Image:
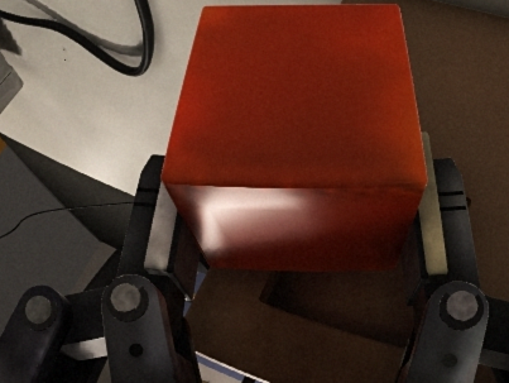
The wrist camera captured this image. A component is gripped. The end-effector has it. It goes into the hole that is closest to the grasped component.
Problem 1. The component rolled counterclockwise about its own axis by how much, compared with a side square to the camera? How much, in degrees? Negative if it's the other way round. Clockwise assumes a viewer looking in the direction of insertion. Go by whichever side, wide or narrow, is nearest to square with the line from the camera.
-4.9
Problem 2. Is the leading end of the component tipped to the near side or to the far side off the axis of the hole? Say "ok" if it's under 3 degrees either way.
ok
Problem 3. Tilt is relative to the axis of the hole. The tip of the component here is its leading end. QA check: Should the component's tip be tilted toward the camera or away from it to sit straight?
The tip should be tilted 1.9° away from the camera.
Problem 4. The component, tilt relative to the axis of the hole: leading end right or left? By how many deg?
right, 0.1 degrees
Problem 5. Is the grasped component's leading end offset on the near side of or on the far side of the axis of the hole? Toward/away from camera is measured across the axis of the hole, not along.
far side
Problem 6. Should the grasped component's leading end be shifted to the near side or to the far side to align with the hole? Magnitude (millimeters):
near side, 11.3 mm
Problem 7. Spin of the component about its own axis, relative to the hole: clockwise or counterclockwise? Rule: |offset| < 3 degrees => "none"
counterclockwise
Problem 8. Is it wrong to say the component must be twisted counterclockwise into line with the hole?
Yes
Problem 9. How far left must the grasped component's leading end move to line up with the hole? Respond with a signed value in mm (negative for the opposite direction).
-21.4
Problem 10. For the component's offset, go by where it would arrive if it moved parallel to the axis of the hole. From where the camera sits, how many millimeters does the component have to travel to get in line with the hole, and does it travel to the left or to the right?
21.4 mm, to the right
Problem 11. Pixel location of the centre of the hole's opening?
(372, 251)
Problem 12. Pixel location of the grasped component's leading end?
(303, 190)
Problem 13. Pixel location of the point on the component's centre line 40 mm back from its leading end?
(298, 106)
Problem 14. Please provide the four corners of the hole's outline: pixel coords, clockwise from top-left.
(320, 157), (471, 198), (432, 355), (257, 300)
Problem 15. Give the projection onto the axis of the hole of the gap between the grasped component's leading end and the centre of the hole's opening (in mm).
16.8 mm
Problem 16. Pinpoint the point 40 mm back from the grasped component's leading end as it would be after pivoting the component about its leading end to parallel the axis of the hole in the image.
(297, 111)
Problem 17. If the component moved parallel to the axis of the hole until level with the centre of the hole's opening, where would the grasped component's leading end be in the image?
(305, 213)
